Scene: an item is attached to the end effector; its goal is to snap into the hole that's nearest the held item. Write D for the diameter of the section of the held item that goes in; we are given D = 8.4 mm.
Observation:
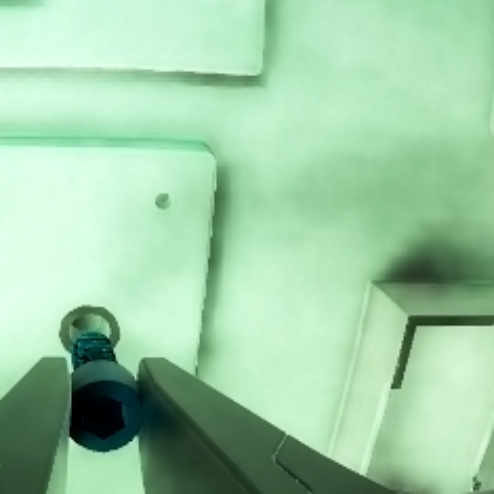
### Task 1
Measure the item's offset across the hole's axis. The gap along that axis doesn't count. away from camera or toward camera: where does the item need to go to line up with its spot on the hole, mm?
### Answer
away from camera, 2.2 mm

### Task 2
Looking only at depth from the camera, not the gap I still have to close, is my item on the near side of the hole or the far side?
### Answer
It's on the near side.

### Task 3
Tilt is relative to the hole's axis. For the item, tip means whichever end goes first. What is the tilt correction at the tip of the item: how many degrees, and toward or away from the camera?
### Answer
5° toward the camera

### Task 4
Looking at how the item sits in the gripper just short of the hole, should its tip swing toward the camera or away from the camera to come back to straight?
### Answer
Its tip should swing 5° toward the camera.
